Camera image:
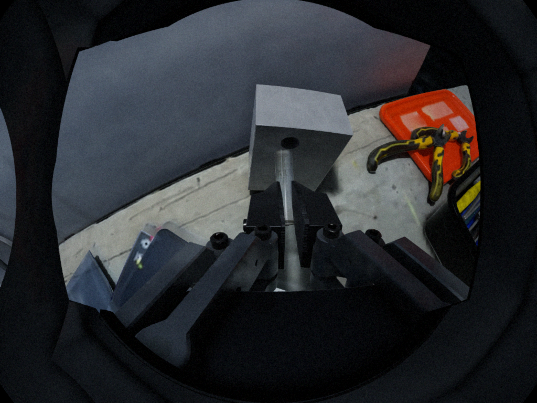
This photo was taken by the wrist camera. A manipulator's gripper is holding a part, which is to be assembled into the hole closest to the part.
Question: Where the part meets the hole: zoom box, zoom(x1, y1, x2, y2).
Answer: zoom(220, 120, 320, 220)
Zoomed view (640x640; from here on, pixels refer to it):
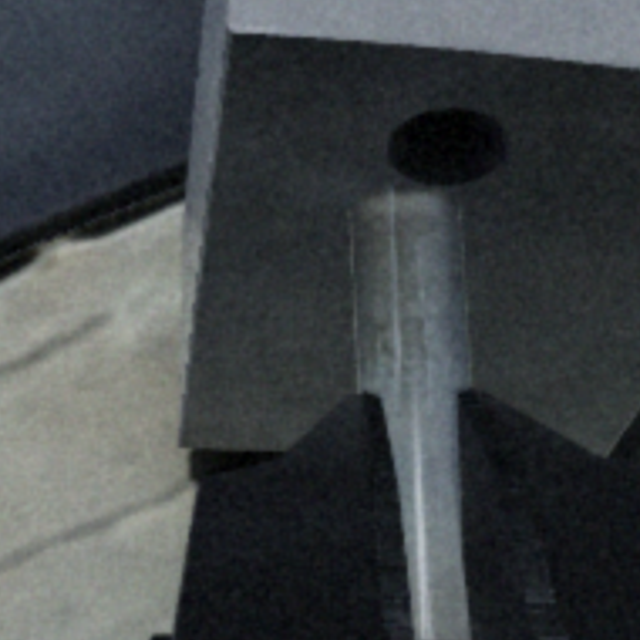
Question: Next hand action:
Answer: Swing the part's back end 7° nearer to the camera, pivoting on its leading end. Shift the part 4.5 mm to the right and 8.0 mm nearer to the camera. Then push it straight in.
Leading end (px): (404, 211)
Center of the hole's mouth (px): (447, 148)
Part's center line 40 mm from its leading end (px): (426, 619)
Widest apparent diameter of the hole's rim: 124 px
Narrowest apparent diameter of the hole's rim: 75 px
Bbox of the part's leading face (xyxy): [348, 183, 460, 237]
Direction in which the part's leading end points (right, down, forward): [-0.03, -0.96, 0.28]
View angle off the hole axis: 52°
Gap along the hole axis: 1.1 mm
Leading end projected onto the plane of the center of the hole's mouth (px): (404, 202)
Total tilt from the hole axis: 7°
